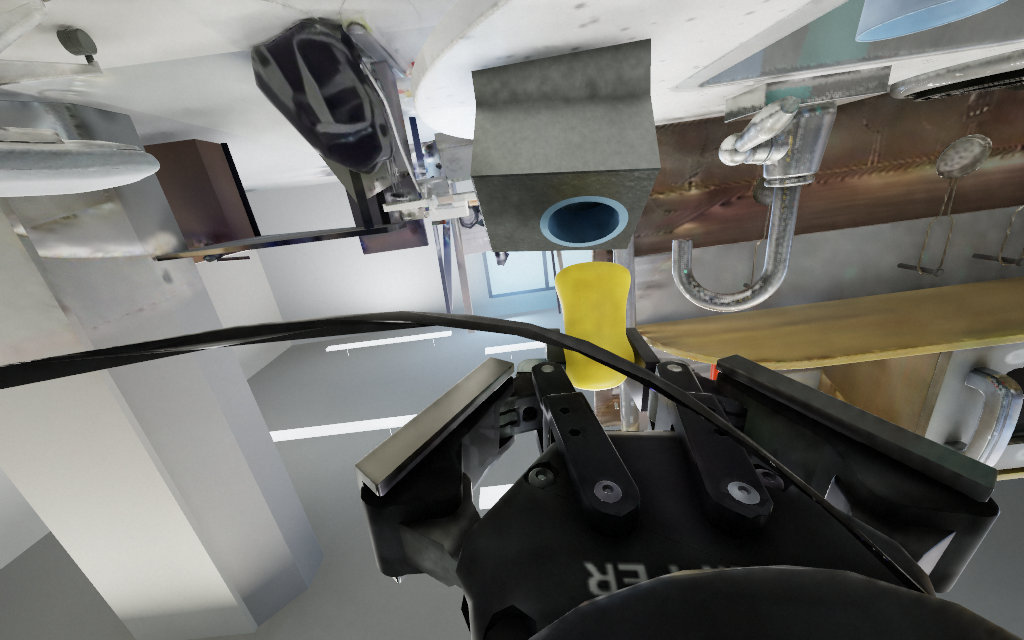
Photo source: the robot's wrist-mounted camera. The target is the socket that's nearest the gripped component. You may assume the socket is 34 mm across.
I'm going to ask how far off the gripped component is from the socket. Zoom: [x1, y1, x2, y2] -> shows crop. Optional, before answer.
[420, 140, 710, 430]
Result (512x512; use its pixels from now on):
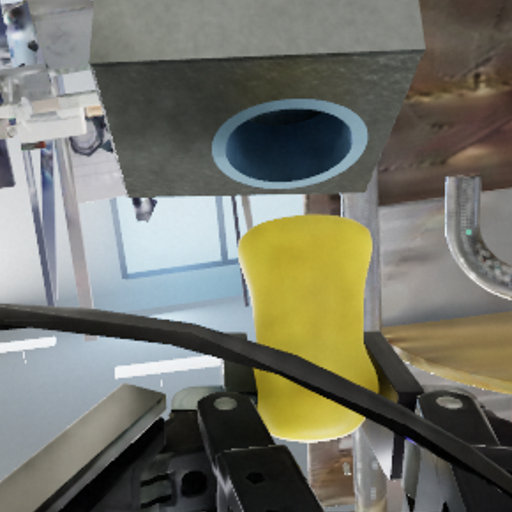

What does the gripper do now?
Tilt the gripped component's tail end 7 degrees closer to the camera, pivoting on its leading end. Shift the gripped component 2.7 mm left. Then push it straight in.

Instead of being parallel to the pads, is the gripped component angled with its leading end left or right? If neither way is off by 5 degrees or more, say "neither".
neither

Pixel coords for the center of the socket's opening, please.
[287, 148]

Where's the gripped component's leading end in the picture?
[302, 236]

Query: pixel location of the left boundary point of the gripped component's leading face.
[237, 240]

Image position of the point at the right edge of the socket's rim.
[353, 141]

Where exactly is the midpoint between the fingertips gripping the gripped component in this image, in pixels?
[297, 358]

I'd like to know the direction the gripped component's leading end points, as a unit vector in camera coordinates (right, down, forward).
[0.00, -0.98, 0.21]

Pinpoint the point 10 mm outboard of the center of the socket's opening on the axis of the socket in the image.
[288, 180]

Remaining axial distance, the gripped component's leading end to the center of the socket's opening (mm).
26.6 mm

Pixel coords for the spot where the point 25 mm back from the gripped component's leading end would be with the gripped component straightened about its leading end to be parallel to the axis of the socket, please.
[307, 328]

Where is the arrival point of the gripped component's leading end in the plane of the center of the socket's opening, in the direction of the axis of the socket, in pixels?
[297, 147]
